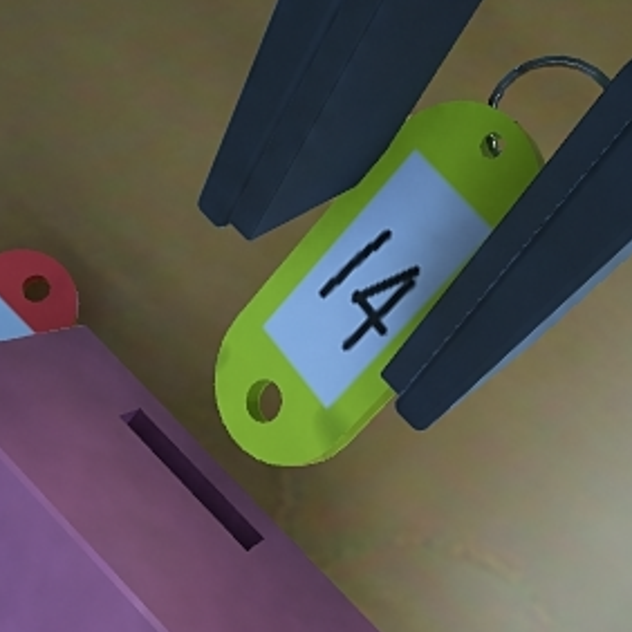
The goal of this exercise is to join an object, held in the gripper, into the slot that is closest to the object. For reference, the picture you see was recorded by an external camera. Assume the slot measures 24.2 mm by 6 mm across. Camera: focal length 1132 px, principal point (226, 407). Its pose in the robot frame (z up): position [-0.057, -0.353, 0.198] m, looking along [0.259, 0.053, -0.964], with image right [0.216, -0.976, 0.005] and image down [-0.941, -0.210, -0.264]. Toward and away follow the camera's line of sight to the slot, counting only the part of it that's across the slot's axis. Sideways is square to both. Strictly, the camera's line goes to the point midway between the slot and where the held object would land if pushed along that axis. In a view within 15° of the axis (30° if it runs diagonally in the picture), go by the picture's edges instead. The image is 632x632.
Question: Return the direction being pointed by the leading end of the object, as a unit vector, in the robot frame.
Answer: [-0.67, 0.46, -0.58]
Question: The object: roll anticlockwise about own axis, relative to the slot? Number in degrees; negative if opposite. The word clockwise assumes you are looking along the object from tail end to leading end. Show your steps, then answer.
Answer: Across its leading end, its midline runs from (216, 406) to (261, 469)
Matched to the slot, that would run from (209, 407) to (268, 467)
So it's rolled about 17° clockwise
So: -17
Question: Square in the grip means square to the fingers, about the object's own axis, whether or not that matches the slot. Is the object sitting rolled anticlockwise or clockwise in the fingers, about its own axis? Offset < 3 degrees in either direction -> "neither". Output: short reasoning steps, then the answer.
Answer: Across its leading end, its midline runs from (216, 406) to (261, 469)
Square in the fingers, that would run from (210, 406) to (267, 467)
So it's rolled about 15° clockwise
So: Clockwise
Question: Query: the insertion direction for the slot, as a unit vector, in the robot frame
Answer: [-0.68, 0.47, -0.57]
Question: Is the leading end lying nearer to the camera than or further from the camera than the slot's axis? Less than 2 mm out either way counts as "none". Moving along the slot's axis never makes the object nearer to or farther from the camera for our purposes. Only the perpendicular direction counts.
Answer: Nearer
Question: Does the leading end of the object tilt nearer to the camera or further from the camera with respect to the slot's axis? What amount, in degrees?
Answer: Further, 1 degree
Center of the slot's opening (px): (191, 477)
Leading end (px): (238, 437)
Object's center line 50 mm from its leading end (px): (522, 120)
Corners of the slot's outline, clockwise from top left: (118, 415), (140, 408), (264, 538), (247, 551)
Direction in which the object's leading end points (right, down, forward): [-0.60, 0.68, 0.41]
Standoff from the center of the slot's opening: 9.9 mm
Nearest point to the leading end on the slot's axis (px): (238, 425)
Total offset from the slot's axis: 2.9 mm
